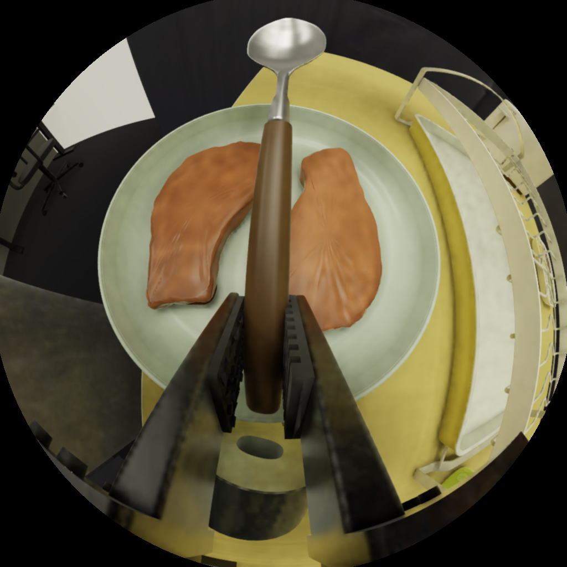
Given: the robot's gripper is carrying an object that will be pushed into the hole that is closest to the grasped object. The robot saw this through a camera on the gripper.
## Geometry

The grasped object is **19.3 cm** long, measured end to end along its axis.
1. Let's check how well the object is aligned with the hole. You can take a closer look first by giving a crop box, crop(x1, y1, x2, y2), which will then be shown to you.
crop(150, 240, 370, 460)
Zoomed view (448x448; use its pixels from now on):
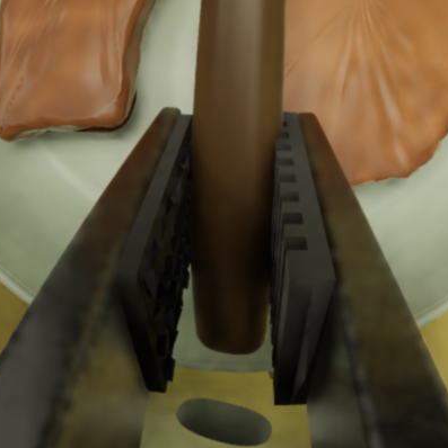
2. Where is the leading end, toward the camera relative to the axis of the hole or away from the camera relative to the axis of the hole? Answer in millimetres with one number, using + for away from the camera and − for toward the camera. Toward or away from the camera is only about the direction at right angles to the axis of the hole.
2.3
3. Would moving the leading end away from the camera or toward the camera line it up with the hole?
toward
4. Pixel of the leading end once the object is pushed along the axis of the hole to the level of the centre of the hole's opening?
(214, 412)
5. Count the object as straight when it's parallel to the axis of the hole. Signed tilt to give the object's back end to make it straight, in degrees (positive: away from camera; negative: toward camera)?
+21.0°
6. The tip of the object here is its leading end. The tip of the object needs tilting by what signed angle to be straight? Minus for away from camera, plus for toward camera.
+21.0°
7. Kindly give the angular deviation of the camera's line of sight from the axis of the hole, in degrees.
56.8 deg
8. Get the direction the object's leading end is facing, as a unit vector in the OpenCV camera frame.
[-0.05, 0.99, 0.12]
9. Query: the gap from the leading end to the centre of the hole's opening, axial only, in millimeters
16.6 mm
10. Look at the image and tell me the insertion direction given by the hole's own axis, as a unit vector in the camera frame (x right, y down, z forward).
[-0.22, 0.95, -0.24]
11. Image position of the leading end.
(231, 343)
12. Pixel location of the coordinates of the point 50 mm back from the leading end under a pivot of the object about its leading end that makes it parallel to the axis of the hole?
(291, 89)
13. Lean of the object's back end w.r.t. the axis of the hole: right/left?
left
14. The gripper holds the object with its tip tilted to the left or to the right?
The tip is tilted to the right.
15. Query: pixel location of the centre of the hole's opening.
(224, 421)
